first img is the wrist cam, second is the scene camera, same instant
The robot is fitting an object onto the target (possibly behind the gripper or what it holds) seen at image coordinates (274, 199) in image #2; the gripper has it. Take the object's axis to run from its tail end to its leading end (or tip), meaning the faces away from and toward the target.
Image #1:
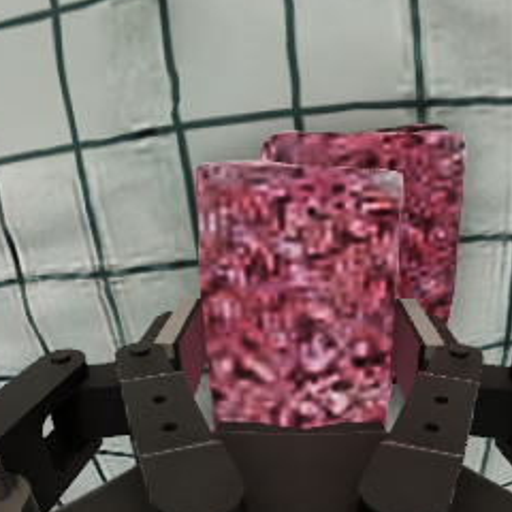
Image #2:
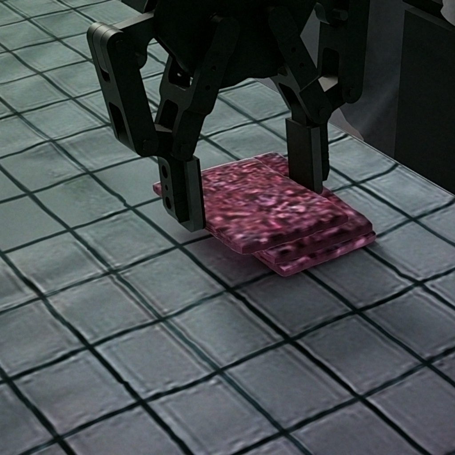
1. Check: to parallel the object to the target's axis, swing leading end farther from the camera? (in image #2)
Yes

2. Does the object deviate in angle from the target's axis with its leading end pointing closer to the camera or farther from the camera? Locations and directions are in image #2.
Closer

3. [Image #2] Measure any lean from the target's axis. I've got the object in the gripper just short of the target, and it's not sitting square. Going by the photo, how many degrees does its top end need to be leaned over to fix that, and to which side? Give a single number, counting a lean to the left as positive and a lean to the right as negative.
-4°

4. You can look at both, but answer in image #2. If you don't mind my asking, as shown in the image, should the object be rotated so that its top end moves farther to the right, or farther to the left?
Its top end should move 4° farther to the right.

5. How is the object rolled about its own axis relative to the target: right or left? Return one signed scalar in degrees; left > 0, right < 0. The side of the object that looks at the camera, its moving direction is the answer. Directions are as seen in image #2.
+2

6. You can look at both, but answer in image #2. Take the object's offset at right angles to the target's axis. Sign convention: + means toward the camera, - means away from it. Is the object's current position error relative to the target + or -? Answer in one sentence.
The error is +.

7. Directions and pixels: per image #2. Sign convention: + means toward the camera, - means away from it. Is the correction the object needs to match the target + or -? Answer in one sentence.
The correction is -.

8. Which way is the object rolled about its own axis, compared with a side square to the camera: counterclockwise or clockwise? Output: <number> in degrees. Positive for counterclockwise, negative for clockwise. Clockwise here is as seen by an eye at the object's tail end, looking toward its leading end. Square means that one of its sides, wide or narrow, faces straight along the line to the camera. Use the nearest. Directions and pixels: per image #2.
+27

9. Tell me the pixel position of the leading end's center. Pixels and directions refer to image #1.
(298,318)

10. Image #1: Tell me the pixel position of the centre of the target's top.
(368,276)

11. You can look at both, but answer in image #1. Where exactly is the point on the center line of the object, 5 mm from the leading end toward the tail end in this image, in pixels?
(299,324)

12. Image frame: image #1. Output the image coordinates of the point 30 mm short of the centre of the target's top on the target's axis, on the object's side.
(383,324)

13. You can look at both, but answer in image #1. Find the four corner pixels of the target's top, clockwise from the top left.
(267,133), (469,133), (441,382), (280,391)

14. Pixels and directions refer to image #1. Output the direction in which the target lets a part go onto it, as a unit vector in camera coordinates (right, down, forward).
[-0.03, -0.38, 0.92]

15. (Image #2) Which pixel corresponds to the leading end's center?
(247,207)

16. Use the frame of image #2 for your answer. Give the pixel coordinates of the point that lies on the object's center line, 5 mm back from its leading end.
(246,197)

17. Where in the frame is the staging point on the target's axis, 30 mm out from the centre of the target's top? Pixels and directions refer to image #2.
(275,147)

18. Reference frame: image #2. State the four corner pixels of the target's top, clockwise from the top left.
(180,176), (276,149), (376,223), (273,257)

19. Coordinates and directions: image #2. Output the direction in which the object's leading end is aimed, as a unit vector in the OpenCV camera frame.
[0.09, 0.91, 0.42]

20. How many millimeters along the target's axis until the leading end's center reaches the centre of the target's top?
8 mm

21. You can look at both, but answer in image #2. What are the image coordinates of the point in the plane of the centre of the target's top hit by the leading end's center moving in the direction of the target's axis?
(247,219)

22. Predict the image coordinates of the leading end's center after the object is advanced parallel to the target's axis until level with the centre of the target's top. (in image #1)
(298,306)

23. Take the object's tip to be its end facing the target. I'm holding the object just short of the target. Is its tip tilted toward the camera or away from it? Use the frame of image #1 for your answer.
Away from the camera.

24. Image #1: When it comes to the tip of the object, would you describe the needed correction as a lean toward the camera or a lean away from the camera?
Toward
